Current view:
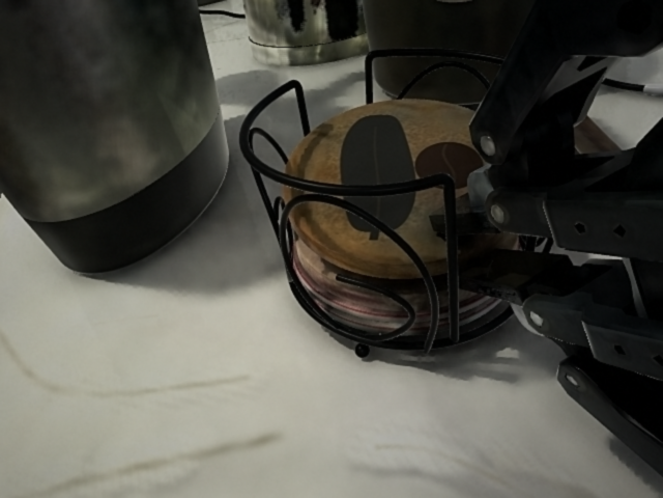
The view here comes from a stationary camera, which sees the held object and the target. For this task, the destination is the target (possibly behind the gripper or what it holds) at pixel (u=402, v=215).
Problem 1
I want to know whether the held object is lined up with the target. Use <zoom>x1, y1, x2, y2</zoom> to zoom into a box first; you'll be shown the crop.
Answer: <zoom>170, 70, 550, 450</zoom>
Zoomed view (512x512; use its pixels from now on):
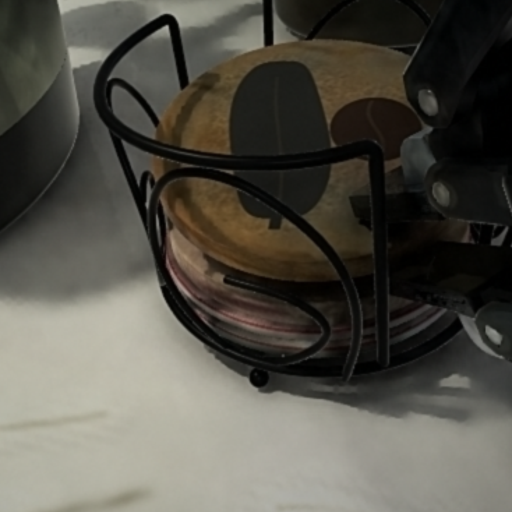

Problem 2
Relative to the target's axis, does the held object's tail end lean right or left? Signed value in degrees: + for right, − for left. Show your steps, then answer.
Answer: Bottom at [311, 154]
10 mm back along its center line: [311, 130]
If it were straight, that would be at [310, 126]
The difference has a component of 0.8 px right
At about 3.3 px/mm, that's 0.8 / 3.3 = 0.2 mm
Its tail end leans asin(0.2 / 10) = 1° that way, so its bottom points left
Answer: 1

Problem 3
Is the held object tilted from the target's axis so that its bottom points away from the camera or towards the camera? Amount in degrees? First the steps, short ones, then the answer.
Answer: If it were straight, the held object would be seen about 59° from end-on
It's seen about 47° from end-on
Its tail end leans 59 - 47 = 12° towards the camera, so its bottom points away from the camera
Answer: Away, 12°

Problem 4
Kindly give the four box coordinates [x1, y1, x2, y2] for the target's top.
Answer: [166, 123, 469, 302]

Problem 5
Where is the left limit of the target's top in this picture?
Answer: [166, 202]

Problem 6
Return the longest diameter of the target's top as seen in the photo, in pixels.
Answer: 304 px

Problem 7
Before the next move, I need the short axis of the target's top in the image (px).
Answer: 178 px

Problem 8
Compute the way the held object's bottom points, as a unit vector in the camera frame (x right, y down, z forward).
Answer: [0.11, 0.64, 0.76]

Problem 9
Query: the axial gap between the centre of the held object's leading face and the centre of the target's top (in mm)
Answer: 15.8 mm

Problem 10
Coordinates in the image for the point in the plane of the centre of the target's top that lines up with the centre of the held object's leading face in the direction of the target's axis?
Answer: [312, 195]

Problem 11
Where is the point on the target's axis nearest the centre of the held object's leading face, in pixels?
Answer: [311, 155]
